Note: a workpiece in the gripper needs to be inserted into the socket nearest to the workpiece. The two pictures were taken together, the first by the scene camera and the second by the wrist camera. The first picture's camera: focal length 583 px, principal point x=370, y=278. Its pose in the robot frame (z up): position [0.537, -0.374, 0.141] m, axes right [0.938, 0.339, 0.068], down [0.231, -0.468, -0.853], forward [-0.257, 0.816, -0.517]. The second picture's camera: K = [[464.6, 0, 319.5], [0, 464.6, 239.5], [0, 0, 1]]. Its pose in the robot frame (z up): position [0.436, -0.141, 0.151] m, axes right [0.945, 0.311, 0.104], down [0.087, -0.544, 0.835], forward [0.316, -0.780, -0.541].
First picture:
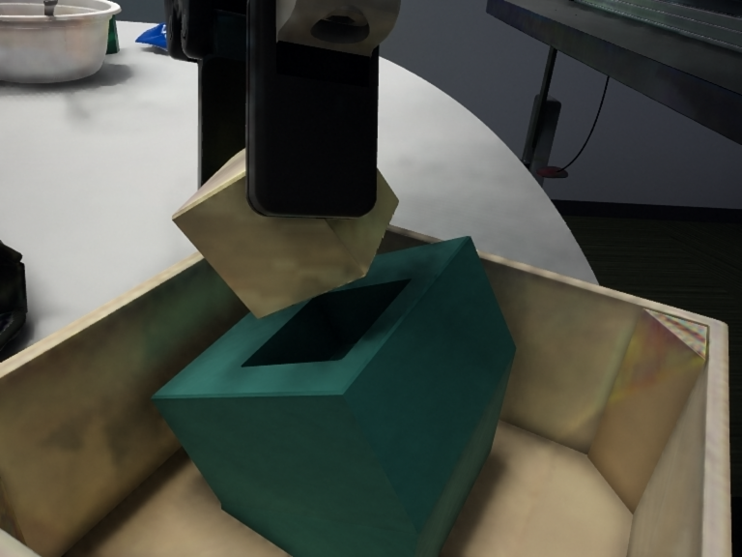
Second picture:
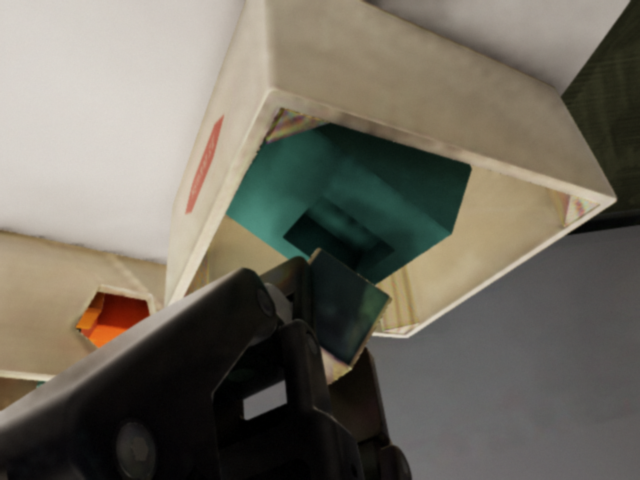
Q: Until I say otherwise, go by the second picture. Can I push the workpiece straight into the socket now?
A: Not yet. Tilt the workpiece's rear end 7 deg to the right and 8 deg nearer to the camera, pivoting on its leading end. Turn it 11 deg clockwise, as seen from its rear end. Shift the workpiece 10 mm to the left and 2 mm nearer to the camera. Then push it straight in.
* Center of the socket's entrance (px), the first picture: x=327, y=322
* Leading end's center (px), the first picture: x=331, y=259
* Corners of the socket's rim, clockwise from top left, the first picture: x=239, y=367, x=316, y=294, x=413, y=278, x=341, y=360
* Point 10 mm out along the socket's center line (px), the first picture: x=307, y=285
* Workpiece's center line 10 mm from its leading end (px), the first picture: x=304, y=223
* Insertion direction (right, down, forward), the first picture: [0.41, 0.85, 0.32]
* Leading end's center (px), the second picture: x=343, y=287
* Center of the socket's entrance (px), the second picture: x=335, y=243
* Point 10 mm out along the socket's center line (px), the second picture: x=325, y=262
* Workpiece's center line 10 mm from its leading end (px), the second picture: x=328, y=310
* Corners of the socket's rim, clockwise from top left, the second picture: x=320, y=193, x=395, y=250, x=348, y=285, x=282, y=237
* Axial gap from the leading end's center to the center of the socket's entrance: 15 mm
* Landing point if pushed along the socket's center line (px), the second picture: x=357, y=257
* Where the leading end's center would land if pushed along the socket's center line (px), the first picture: x=360, y=316
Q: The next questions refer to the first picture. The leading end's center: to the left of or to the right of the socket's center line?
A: Right
